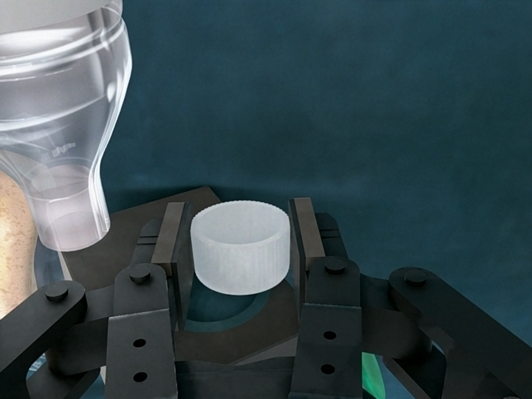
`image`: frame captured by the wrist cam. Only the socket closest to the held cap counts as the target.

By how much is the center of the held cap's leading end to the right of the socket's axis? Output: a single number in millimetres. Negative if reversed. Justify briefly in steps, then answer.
Leading end at (242, 269), socket at (209, 284)
Gap along the axis ≈ 9.3 mm
Pushed straight in, it lands at (242, 289)
Its miss has a component of 32.8 px right
Scale that way ≈ 2.97 px/mm
Offset = 32.8 / 2.97 = 11.0 mm
Final answer: 11.0

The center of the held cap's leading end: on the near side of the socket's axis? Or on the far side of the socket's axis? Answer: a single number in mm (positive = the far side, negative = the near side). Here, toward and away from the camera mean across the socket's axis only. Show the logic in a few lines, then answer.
Leading end at (242, 269), socket at (209, 284)
Gap along the axis ≈ 9.3 mm
Pushed straight in, it lands at (242, 289)
Its miss has a component of 6.8 px to the near side
Scale that way ≈ 2.12 px/mm
Offset = 6.8 / 2.12 = 3.2 mm
Final answer: -3.2

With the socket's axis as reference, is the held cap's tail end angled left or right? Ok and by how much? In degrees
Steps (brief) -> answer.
Leading end at (242, 269)
10 mm back along its center line: (241, 243)
If it were straight, that would be at (242, 246)
The difference has a component of 0.9 px left
At about 3.15 px/mm, that's 0.9 / 3.15 = 0.3 mm
Its tail end leans asin(0.3 / 10) = 2° that way, so its leading end points right
Final answer: 2° left

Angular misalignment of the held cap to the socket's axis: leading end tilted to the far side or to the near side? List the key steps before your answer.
If it were straight, the held cap would be seen about 47° from end-on
It's seen about 57° from end-on
Its tail end leans 57 - 47 = 10° to the far side, so its leading end points to the near side
Final answer: Near side

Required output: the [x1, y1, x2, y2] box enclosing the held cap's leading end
[195, 245, 288, 297]

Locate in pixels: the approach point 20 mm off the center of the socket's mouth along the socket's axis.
(207, 239)

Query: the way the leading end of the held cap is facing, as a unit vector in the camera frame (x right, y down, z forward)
[0.02, 0.90, 0.44]

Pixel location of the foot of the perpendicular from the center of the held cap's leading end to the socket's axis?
(208, 263)
